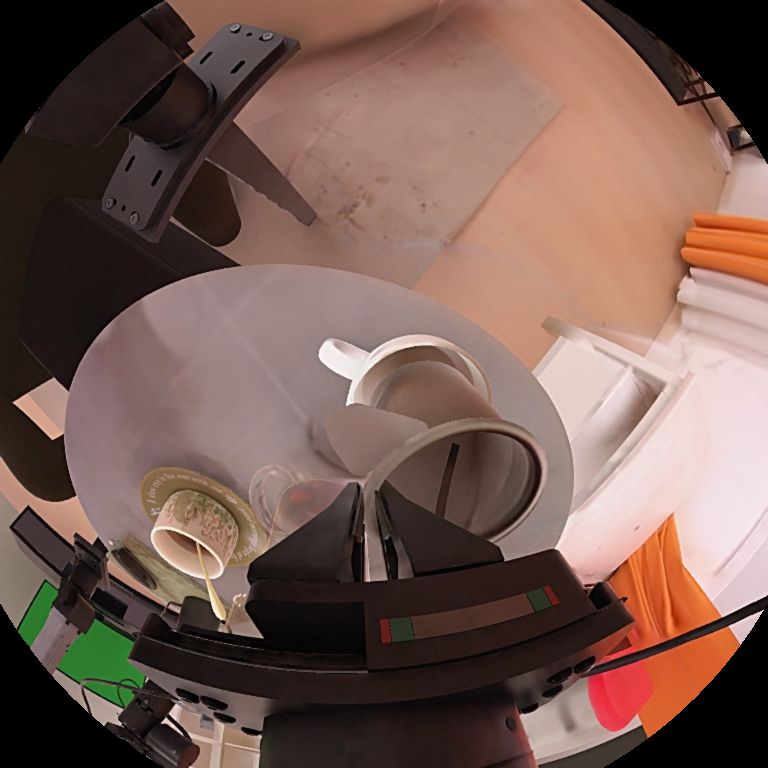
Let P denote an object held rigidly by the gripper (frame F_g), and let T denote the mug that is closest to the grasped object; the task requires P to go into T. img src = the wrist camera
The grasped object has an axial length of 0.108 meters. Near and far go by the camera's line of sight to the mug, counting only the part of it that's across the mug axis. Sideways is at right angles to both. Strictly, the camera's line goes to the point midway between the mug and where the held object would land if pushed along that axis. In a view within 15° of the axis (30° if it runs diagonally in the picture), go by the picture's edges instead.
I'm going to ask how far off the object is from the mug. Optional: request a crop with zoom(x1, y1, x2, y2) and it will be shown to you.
zoom(290, 240, 600, 550)
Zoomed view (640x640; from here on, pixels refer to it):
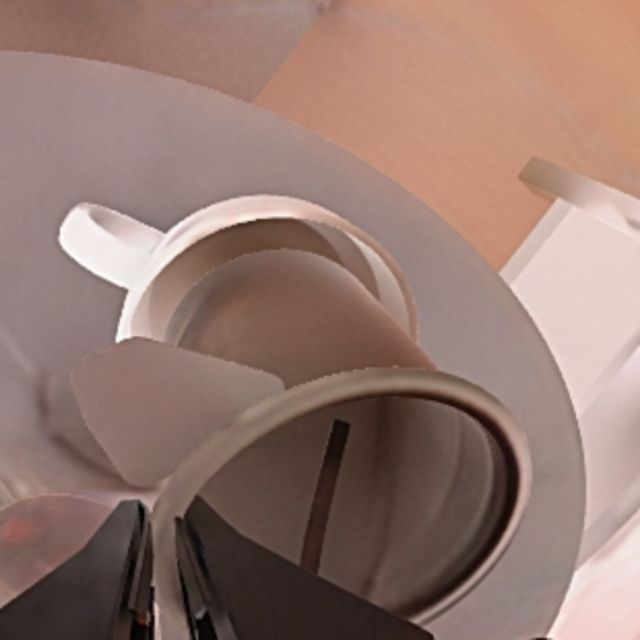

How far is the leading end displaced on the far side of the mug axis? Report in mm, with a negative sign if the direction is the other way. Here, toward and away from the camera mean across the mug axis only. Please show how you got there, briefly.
Leading end at (273, 356), mug at (273, 363)
Gap along the axis ≈ 3.6 mm
Pushed straight in, it lands at (271, 351)
Its miss has a component of 11.6 px nearer to the camera
Scale that way ≈ 2.69 px/mm
Offset = 11.6 / 2.69 = 4.3 mm
Final answer: -4.3

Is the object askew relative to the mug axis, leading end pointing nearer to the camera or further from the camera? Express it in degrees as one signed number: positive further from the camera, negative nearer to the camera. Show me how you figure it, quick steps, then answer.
If it were straight, the object would be seen about 30° from end-on
It's seen about 31° from end-on
Its rear end leans 31 - 30 = 1° further from the camera, so its leading end points nearer to the camera
Final answer: -1

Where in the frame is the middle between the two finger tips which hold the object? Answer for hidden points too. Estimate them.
(165, 527)

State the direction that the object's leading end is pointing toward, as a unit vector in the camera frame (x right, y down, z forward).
[-0.08, -0.39, 0.92]

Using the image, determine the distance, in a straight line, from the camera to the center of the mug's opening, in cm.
20.4 cm

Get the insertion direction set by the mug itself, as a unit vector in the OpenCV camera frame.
[-0.08, -0.38, 0.92]

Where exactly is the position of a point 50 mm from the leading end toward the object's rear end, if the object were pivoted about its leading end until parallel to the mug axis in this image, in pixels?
(312, 449)
